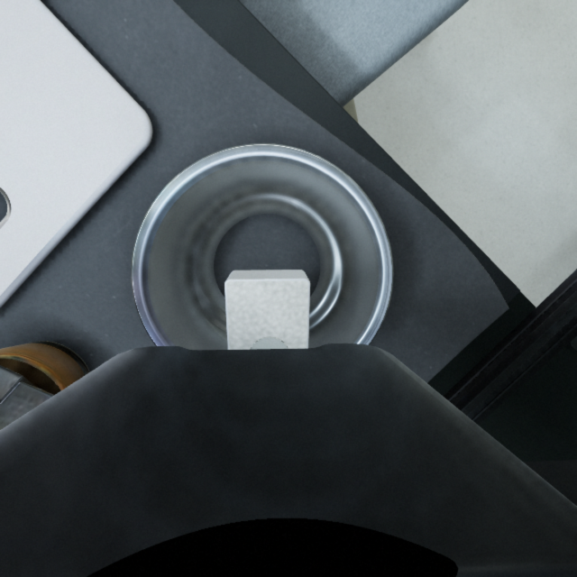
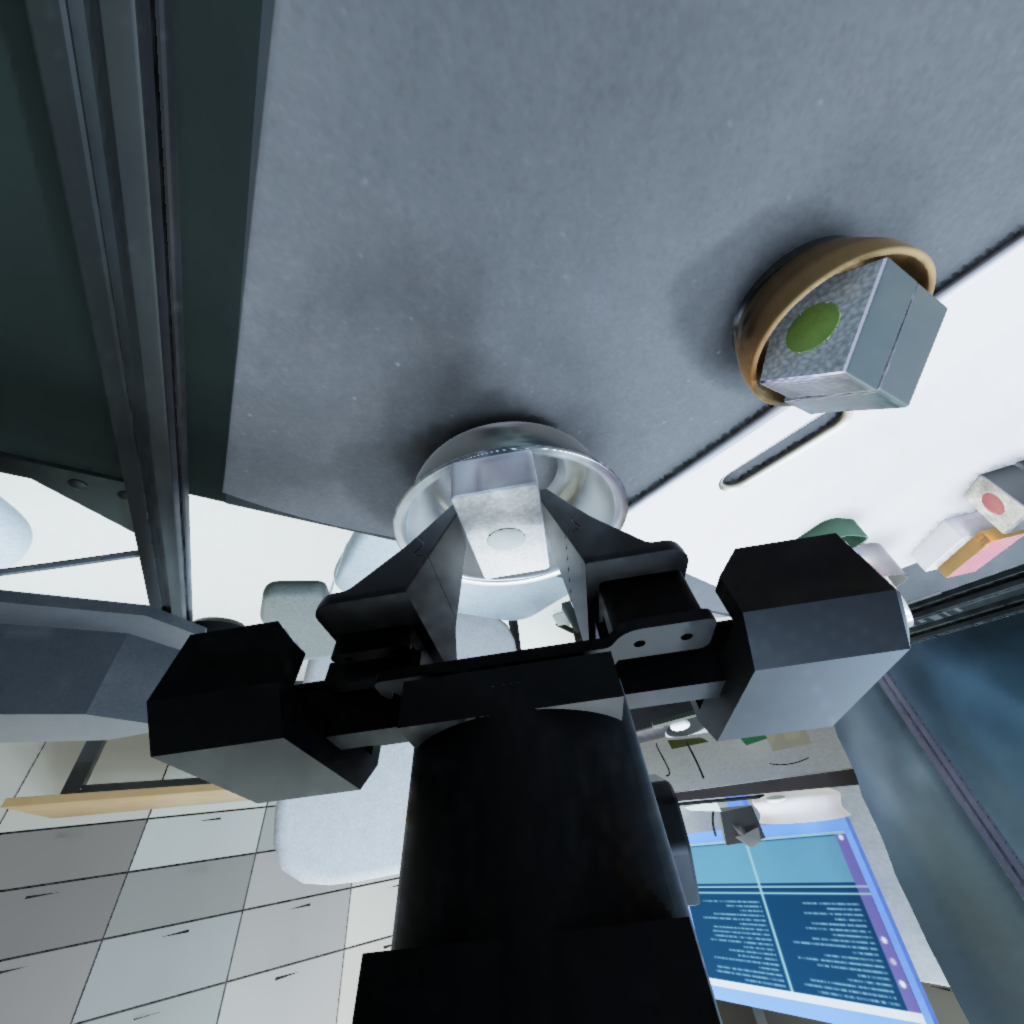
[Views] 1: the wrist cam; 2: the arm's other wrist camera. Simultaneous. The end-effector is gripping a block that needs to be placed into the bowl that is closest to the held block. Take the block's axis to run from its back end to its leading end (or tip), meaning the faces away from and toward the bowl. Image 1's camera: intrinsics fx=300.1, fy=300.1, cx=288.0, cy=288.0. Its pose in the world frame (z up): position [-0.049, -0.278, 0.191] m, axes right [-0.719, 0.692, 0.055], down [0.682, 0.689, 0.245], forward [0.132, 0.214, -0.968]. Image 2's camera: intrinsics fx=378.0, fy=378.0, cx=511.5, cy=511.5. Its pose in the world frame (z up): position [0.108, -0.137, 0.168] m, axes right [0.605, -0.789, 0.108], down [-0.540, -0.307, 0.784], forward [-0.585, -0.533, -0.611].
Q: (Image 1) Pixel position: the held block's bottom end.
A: (268, 336)

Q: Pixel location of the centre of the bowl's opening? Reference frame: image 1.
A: (266, 285)

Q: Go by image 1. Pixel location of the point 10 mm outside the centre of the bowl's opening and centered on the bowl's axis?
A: (266, 291)

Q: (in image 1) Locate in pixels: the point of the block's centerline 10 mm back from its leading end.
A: (268, 345)

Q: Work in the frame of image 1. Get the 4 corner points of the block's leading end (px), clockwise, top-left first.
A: (230, 269), (305, 269), (302, 395), (235, 397)

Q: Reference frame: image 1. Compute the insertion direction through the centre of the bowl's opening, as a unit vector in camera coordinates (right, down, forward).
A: [-0.06, -0.25, 0.97]

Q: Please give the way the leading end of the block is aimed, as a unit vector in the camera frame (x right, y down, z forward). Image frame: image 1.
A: [-0.06, -0.26, 0.97]

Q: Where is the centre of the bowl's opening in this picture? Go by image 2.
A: (511, 531)

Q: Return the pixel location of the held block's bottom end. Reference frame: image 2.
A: (503, 505)

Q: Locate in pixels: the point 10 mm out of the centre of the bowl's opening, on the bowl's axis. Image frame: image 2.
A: (513, 546)

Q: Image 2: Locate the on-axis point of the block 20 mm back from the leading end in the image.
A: (507, 537)

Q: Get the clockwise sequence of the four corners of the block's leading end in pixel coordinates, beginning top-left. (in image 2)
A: (449, 462), (531, 447), (543, 537), (482, 548)

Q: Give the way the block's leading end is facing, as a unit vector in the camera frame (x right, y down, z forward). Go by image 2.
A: [-0.10, -0.78, 0.62]

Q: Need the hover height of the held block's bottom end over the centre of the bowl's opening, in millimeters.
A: 1.7 mm

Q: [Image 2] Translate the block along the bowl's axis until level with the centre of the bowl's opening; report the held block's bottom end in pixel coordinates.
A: (503, 502)

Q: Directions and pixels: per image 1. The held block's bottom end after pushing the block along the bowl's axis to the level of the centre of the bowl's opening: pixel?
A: (268, 335)

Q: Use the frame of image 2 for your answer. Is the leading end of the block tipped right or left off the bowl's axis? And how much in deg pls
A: 0 degrees

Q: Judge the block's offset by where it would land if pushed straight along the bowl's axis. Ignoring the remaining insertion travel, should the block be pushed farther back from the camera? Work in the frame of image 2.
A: Yes.

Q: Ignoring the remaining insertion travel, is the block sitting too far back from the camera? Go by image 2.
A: No.

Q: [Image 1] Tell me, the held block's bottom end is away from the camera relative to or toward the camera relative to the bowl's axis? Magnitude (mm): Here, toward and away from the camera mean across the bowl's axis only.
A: Away, 26.5 mm

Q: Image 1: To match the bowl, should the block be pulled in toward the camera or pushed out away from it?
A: Pulled in
